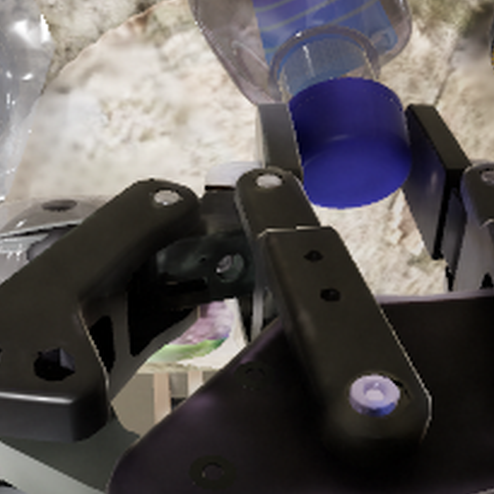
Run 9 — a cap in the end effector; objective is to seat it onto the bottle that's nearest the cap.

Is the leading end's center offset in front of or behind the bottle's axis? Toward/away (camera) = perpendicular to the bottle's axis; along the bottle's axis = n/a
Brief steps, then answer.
Leading end at (341, 119), bottle at (335, 108)
Gap along the axis ≈ 7.7 mm
Pushed straight on, it lands at (335, 100)
Its miss has a component of 8.2 px toward the viewer
Scale that way ≈ 2.91 px/mm
Offset = 8.2 / 2.91 = 2.8 mm
So: in front
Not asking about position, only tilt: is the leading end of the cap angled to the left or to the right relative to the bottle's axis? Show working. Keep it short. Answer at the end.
Leading end at (341, 119)
10 mm back along its center line: (346, 151)
If it were straight, that would be at (350, 146)
The difference has a component of 5.7 px to the left
At about 4.23 px/mm, that's 5.7 / 4.23 = 1.3 mm
Its back end leans asin(1.3 / 10) = 7° that way, so its leading end points to the right
So: right
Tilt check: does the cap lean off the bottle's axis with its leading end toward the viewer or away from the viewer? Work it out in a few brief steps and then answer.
Leading end at (341, 119)
10 mm back along its center line: (346, 151)
If it were straight, that would be at (350, 146)
The difference has a component of 3.1 px away from the viewer
At about 2.95 px/mm, that's 3.1 / 2.95 = 1.1 mm
Its back end leans asin(1.1 / 10) = 6° that way, so its leading end points toward the viewer
So: toward
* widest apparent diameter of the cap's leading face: 125 px
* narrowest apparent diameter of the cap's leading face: 81 px
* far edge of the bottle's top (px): (346, 142)
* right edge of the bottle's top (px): (382, 93)
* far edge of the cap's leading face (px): (354, 155)
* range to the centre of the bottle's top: 18.3 cm
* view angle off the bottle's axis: 42°
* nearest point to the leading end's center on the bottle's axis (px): (341, 128)
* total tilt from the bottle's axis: 10°
